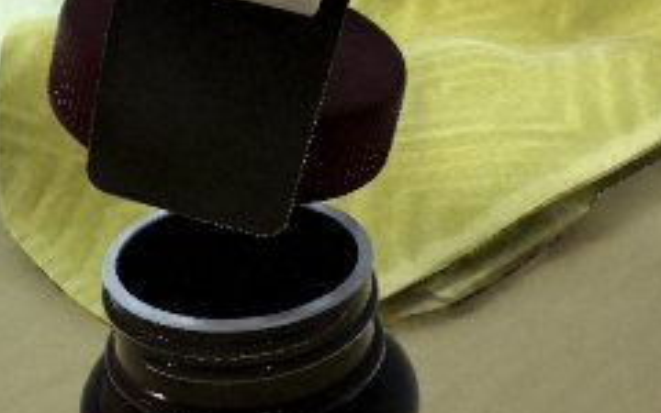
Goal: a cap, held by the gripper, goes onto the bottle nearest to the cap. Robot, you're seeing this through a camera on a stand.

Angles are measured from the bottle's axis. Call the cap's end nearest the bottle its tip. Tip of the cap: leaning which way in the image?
Left

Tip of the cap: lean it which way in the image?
Right

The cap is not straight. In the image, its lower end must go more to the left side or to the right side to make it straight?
right

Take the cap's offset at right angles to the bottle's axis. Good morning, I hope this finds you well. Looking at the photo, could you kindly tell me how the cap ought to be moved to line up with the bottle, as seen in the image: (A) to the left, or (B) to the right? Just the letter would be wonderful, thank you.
B

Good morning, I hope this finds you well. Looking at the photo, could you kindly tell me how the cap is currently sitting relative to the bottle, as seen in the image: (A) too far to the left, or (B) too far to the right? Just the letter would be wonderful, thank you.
A

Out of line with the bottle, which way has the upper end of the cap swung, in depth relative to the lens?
Toward the lens

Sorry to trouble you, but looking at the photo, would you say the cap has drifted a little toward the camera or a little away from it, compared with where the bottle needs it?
toward

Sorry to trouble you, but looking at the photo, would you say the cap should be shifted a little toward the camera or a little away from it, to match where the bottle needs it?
away
